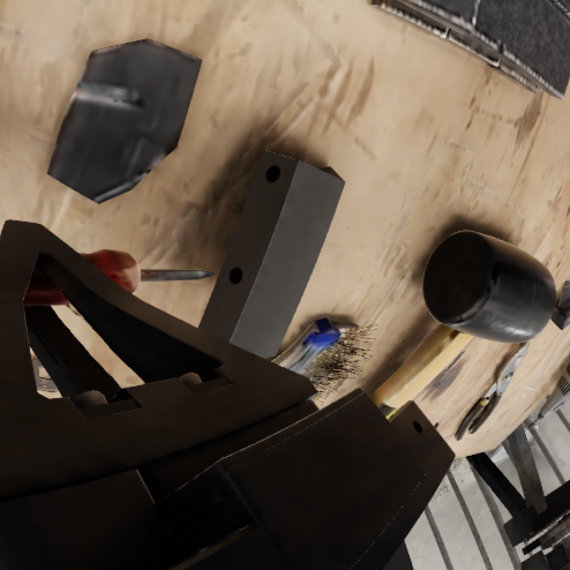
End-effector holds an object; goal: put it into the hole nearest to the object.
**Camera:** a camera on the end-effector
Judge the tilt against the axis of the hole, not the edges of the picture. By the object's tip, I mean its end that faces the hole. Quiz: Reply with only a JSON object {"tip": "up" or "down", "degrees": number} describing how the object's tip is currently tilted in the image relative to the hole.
{"tip": "up", "degrees": 5}

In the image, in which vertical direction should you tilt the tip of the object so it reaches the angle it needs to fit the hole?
Down

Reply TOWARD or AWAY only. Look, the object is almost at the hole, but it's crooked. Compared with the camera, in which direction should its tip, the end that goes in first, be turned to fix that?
TOWARD

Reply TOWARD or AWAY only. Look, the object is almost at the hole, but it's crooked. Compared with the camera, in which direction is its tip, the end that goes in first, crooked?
AWAY
